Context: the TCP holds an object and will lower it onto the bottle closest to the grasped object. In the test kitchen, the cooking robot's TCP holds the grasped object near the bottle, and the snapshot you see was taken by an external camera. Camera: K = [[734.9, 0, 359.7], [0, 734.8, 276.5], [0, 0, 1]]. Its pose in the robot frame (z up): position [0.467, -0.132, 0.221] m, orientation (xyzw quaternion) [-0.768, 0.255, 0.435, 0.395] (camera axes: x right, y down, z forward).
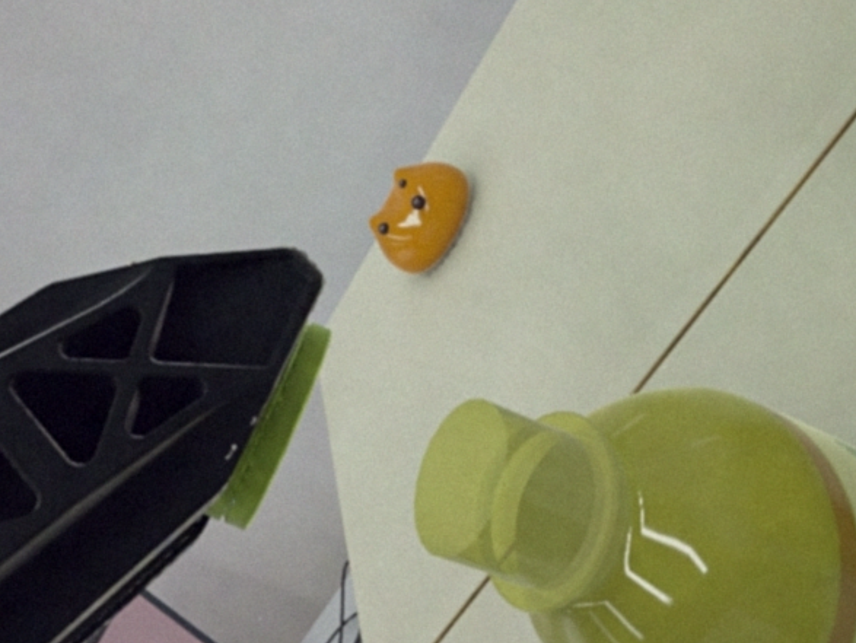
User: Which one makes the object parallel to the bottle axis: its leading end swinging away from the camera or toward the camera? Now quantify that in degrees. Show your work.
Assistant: If it were straight, the object would be seen about 73° from end-on
It's seen about 87° from end-on
Its rear end leans 87 - 73 = 14° away from the camera, so its leading end points toward the camera
=> 14° away
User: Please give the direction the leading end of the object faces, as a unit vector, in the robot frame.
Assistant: [0.12, -0.23, -0.97]
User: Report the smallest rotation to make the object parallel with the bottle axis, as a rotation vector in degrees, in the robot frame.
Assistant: [13, 7, 0]
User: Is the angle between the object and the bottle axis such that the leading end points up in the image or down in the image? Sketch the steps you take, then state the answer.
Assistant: Leading end at [290, 427]
10 mm back along its center line: [224, 398]
If it were straight, that would be at [223, 403]
The difference has a component of 4.8 px up in the image
At about 7.53 px/mm, that's 4.8 / 7.53 = 0.6 mm
Its rear end leans asin(0.6 / 10) = 3° that way, so its leading end points down in the image
=> Down
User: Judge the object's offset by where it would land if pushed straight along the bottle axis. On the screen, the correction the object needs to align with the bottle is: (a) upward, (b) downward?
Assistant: (a) upward
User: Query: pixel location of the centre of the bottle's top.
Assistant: [456, 474]
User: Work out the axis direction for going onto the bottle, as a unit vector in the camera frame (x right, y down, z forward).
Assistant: [0.87, 0.38, 0.31]
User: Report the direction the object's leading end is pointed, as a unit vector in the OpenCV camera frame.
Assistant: [0.91, 0.41, 0.05]
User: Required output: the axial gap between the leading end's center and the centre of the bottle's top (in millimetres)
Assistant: 27.1
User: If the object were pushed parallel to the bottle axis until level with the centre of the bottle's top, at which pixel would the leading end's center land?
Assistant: [453, 485]
